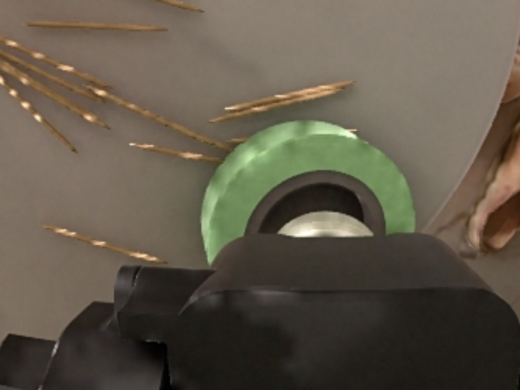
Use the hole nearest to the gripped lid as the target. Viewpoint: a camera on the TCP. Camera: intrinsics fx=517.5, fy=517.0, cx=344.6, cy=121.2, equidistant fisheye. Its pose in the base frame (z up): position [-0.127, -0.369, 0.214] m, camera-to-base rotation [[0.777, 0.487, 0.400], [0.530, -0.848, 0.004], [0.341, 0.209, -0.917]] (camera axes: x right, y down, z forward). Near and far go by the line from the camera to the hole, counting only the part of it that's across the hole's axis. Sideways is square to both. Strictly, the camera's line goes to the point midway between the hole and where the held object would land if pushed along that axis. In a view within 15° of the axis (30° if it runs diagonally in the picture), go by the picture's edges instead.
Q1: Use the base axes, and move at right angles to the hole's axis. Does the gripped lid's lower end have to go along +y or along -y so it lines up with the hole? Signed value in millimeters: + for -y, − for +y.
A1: -4.4
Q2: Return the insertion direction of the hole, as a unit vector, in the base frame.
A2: [0.00, 0.00, -1.00]
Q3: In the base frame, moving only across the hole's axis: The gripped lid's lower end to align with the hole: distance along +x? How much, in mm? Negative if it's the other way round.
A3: -2.9
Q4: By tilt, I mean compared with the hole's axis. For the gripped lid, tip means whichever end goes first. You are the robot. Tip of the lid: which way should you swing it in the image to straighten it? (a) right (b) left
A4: b
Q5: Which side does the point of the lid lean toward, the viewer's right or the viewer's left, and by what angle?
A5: The viewer's right, 15°
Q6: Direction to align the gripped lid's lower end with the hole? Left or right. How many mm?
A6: Right, 2.7 mm
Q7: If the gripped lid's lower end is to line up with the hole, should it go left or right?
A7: Right
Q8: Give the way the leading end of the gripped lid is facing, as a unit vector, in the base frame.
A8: [0.22, 0.18, -0.96]
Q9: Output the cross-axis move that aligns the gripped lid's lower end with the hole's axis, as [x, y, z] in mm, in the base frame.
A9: [-2.9, 4.4, 0.0]
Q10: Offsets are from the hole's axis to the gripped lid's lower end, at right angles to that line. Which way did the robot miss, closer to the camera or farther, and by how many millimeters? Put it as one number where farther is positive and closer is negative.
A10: +4.5 mm
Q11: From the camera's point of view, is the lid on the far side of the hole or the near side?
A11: The far side
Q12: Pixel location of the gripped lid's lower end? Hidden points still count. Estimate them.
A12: [324, 263]
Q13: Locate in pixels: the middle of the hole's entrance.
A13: [317, 241]
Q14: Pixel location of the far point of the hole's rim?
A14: [345, 282]
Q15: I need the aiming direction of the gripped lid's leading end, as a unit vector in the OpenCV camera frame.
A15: [-0.06, -0.25, 0.97]
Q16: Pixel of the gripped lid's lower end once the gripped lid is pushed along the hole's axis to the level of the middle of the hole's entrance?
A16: [317, 252]
